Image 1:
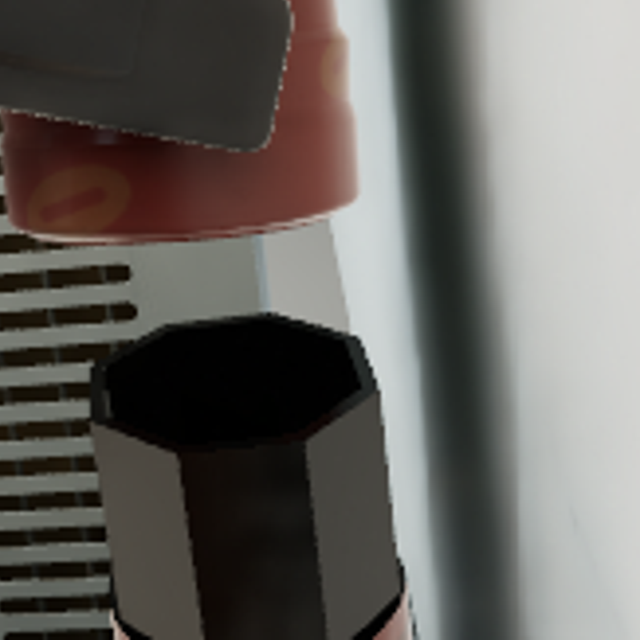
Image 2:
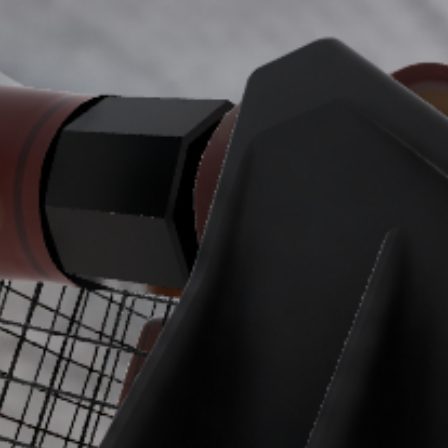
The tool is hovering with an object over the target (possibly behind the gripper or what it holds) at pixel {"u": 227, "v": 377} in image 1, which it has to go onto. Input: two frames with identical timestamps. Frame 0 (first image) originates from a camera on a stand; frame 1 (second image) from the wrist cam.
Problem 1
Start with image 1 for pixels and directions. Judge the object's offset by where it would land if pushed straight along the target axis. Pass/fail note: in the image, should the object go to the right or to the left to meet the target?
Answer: To the right
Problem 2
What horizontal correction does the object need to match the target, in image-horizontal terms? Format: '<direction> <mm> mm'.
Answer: right 2 mm
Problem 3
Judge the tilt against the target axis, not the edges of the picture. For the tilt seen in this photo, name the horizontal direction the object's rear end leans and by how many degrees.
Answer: Right, 3°
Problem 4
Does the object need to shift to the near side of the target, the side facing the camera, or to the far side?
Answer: near
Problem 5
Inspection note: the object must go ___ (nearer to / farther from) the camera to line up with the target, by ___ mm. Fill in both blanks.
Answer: Nearer to, 6 mm
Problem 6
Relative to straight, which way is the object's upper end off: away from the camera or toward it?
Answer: Its upper end is off away from the camera.
